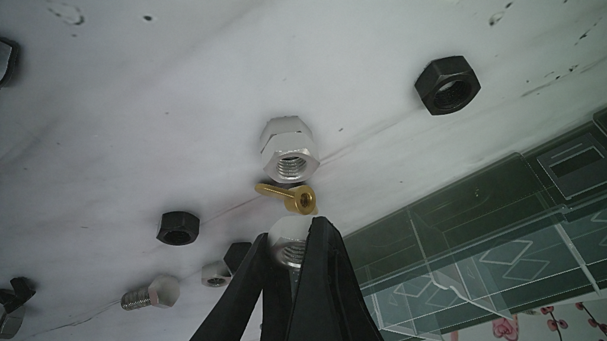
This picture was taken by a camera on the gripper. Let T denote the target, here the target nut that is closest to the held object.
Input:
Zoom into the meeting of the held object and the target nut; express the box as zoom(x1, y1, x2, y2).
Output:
zoom(210, 110, 390, 290)
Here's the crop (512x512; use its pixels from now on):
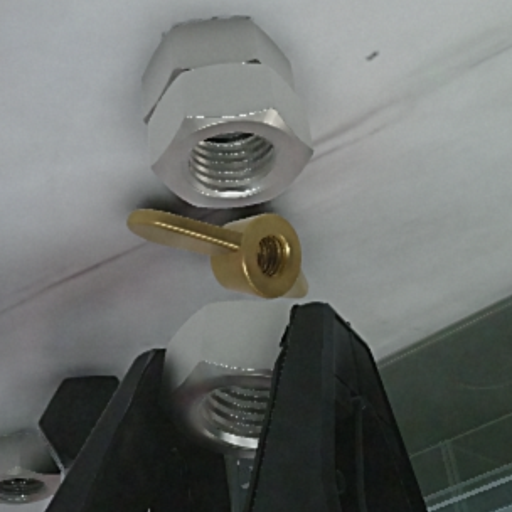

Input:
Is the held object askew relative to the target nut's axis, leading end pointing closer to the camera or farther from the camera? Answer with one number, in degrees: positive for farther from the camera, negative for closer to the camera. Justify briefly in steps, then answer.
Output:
If it were straight, the held object would be seen about 62° from end-on
It's seen about 55° from end-on
Its rear end leans 62 - 55 = 7° closer to the camera, so its leading end points farther from the camera
Answer: 7

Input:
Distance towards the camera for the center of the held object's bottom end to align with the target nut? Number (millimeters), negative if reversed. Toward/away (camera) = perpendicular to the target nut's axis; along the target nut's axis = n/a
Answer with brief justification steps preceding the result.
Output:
Leading end at x=256, y=346, target nut at x=234, y=166
Gap along the axis ≈ 29.3 mm
Pushed straight on, it lands at x=235, y=190
Its miss has a component of 23.6 px farther from the camera
Scale that way ≈ 3.75 px/mm
Offset = 23.6 / 3.75 = 6.3 mm
Answer: 6.3
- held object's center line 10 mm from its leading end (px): x=251, y=406
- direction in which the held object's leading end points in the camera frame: [0.06, -0.71, 0.70]
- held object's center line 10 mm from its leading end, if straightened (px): x=265, y=409
